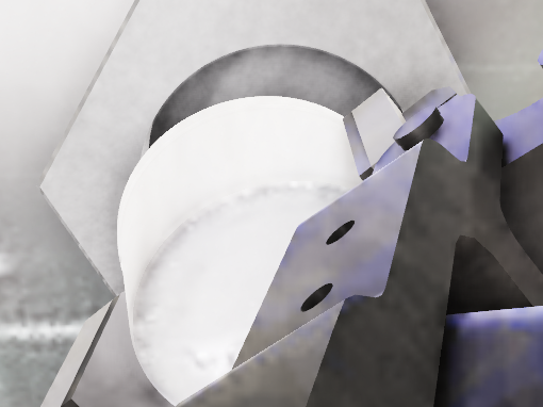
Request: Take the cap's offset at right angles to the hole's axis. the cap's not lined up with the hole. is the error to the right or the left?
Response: to the left

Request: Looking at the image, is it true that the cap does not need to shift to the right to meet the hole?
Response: No

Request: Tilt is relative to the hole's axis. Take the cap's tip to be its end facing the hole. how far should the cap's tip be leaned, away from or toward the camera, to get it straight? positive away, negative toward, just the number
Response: +10°

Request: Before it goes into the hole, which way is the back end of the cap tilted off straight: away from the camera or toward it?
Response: The back end is tilted 10° away from the camera.

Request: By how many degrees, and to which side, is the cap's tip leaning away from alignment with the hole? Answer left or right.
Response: 8 degrees, left

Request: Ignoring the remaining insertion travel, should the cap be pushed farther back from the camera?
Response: No.

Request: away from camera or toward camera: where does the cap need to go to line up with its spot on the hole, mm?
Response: toward camera, 4.4 mm
